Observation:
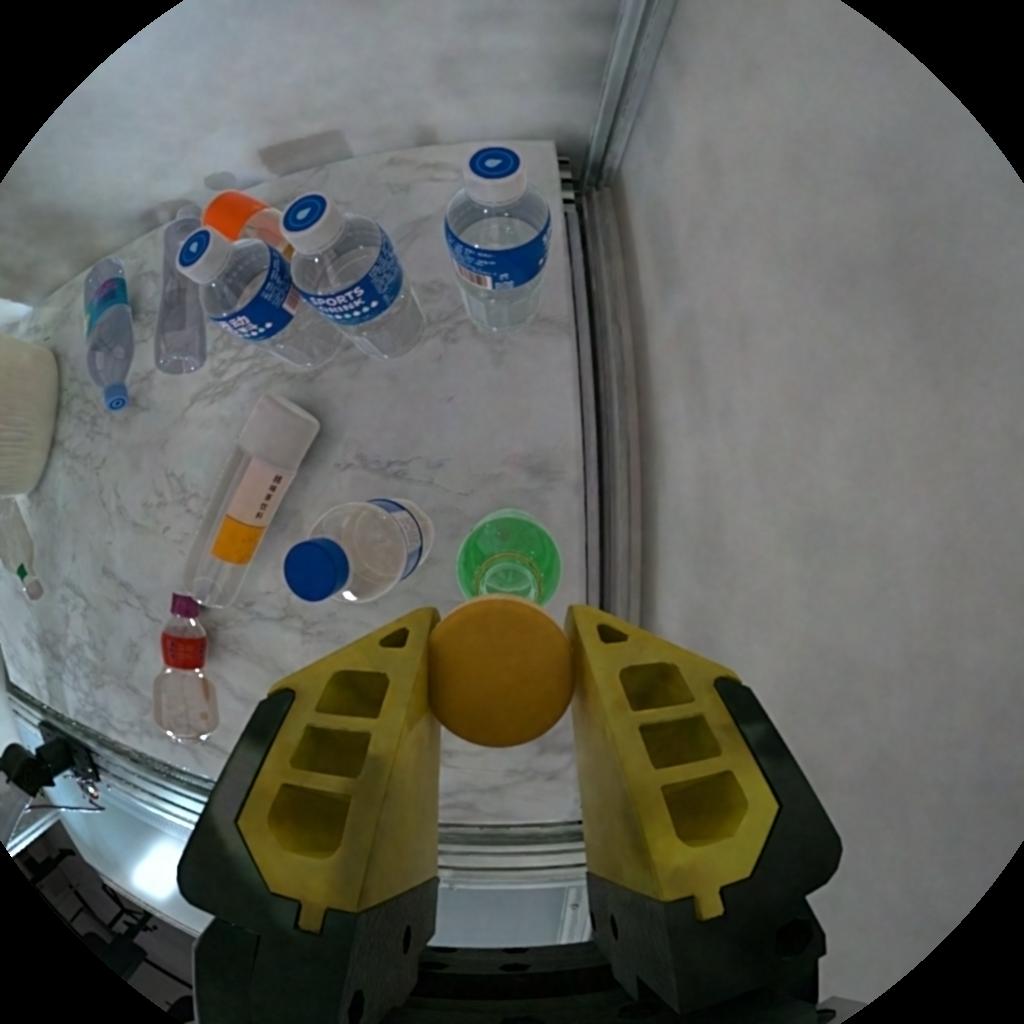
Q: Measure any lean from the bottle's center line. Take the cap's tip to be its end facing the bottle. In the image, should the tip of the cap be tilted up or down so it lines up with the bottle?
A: up
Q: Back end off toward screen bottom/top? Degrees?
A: Toward screen top, 11°
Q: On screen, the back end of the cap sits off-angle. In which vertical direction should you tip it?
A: Down
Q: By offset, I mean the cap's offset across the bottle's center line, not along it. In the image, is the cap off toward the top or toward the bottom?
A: Top
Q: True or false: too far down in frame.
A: False
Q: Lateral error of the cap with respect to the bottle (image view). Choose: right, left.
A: Left
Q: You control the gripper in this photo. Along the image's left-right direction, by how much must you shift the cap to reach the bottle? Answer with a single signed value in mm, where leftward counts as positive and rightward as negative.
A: -1 mm
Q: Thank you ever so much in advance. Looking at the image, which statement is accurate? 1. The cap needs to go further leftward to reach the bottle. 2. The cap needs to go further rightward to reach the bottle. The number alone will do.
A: 2
